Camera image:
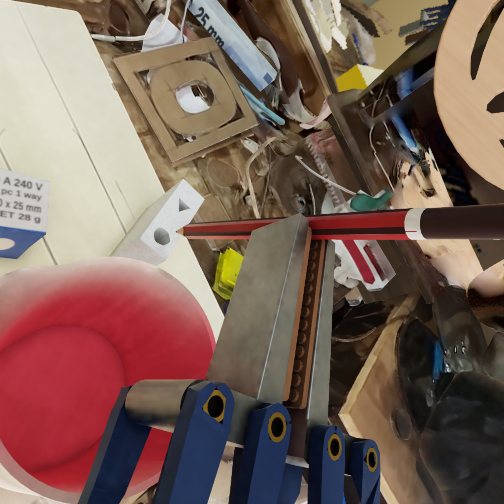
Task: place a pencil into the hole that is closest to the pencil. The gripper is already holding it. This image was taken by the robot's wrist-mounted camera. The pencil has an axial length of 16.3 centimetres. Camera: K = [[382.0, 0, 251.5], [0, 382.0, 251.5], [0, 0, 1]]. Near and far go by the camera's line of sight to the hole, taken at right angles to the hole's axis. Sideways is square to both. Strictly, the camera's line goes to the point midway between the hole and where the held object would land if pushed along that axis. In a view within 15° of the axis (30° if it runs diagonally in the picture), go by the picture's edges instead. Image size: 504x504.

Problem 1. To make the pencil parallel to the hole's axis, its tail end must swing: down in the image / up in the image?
up
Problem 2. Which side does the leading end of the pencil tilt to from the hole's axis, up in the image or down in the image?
up
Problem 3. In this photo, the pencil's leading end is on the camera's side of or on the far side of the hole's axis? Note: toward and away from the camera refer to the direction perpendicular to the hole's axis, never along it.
camera's side
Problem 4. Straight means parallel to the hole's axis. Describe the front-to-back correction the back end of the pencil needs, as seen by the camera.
Leaning away from the camera
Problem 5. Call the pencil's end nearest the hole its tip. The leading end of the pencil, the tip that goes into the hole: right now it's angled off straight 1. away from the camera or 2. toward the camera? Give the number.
1
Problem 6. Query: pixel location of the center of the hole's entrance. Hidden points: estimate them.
[161, 236]
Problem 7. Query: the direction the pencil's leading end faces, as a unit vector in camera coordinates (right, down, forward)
[-0.61, -0.03, 0.80]
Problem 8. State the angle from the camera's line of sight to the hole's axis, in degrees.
37
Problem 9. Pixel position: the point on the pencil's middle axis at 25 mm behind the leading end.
[198, 231]
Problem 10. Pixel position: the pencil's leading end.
[175, 231]
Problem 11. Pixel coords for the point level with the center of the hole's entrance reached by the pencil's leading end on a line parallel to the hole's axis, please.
[159, 242]
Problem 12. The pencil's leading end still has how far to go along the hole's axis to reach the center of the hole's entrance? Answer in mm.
17.3 mm
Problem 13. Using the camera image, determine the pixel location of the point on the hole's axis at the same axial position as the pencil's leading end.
[178, 225]
